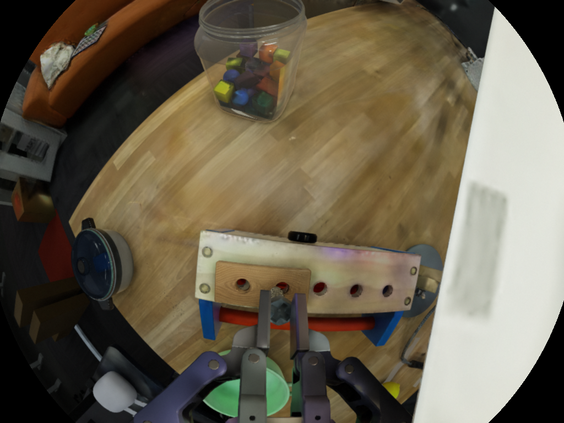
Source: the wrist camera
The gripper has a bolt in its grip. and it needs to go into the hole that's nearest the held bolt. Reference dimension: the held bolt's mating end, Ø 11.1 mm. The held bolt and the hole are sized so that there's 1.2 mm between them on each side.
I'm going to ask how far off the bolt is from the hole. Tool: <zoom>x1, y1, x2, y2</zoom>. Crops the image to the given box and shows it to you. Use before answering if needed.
<zoom>230, 240, 330, 340</zoom>
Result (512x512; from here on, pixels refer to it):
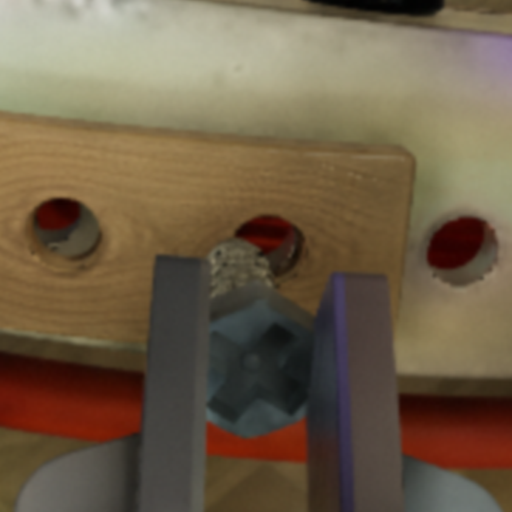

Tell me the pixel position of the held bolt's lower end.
(233, 258)

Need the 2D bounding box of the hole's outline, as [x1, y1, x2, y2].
[230, 216, 305, 287]

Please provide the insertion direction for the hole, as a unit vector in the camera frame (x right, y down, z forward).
[-0.07, 0.07, 1.00]

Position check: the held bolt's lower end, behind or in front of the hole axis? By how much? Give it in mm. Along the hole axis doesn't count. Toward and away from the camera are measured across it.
in front, 2 mm

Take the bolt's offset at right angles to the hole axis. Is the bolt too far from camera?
No

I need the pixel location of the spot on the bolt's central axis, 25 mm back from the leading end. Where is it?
(242, 307)

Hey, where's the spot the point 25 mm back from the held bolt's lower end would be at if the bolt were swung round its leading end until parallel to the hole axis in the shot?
(240, 309)

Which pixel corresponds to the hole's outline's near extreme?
(261, 216)

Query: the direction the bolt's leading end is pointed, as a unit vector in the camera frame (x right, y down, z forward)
[-0.08, 0.08, 0.99]

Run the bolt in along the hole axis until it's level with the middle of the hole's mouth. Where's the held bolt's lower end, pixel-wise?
(232, 249)

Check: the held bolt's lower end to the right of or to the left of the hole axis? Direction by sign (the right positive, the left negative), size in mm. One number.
-6

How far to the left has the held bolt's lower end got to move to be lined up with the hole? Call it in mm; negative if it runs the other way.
-6

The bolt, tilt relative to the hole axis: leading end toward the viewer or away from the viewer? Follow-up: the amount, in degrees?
away, 1°

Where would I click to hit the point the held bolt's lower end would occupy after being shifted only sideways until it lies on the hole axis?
(270, 261)

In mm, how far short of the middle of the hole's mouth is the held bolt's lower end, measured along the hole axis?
5 mm

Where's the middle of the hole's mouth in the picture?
(267, 252)
